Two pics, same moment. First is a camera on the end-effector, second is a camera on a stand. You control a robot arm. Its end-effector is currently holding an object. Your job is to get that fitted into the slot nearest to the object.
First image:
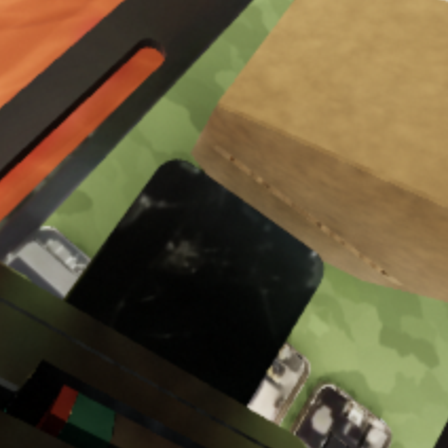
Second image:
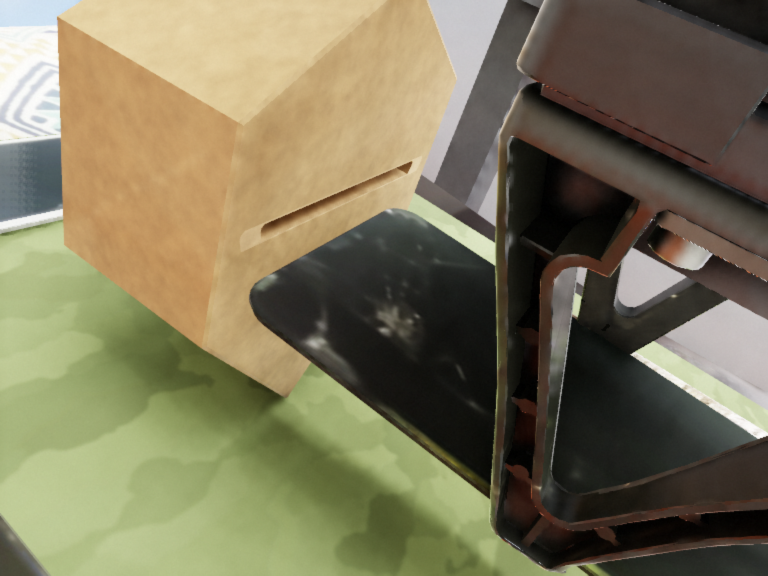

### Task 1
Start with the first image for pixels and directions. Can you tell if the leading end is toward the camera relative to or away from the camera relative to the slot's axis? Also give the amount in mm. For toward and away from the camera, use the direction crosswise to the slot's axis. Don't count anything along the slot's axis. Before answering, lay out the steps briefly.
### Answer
The first image: leading end at (255, 208), slot at (311, 219)
The second image: leading end at (331, 242), slot at (349, 194)
Let g be the gap along the axis, d the offset away from the first image's camera, and s the offset to the right in the first image
s ≈ -19.5 mm
In the first image it looks 7.1 mm out along the axis: 0.96 g + 0.29 d + 0.02 s = 7.1
In the second image it looks 13.1 mm across the axis (down is positive): 0.67 d - 0.74 s = 13.1
Solving: g = 8.4 mm, d = -2.0 mm
So: toward, 2.0 mm
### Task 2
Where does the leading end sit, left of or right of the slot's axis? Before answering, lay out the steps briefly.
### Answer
Leading end at (255, 208), slot at (311, 219)
Gap along the axis ≈ 8.5 mm
Pushed straight in, it lands at (267, 190)
Its miss has a component of 53.2 px left
Scale that way ≈ 2.73 px/mm
Offset = 53.2 / 2.73 = 19.5 mm
So: left
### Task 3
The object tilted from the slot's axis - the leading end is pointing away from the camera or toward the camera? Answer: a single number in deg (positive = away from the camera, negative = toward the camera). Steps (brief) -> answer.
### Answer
If it were straight, the object would be seen about 77° from end-on
It's seen about 81° from end-on
Its back end leans 81 - 77 = 4° away from the camera, so its leading end points toward the camera
So: -4
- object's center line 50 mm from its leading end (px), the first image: (176, 328)
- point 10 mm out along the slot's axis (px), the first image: (298, 242)
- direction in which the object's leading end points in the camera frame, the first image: [0.55, -0.82, 0.14]
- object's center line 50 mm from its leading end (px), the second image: (493, 355)
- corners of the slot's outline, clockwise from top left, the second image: (261, 225), (413, 160), (408, 173), (258, 242)
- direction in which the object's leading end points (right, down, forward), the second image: [-0.80, -0.56, 0.22]
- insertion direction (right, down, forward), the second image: [-0.81, -0.51, 0.27]
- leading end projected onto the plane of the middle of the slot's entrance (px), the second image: (305, 226)
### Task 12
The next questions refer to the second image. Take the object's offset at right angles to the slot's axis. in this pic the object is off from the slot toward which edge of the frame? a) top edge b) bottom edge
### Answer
b
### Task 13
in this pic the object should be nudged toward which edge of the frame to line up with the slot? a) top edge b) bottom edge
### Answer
a
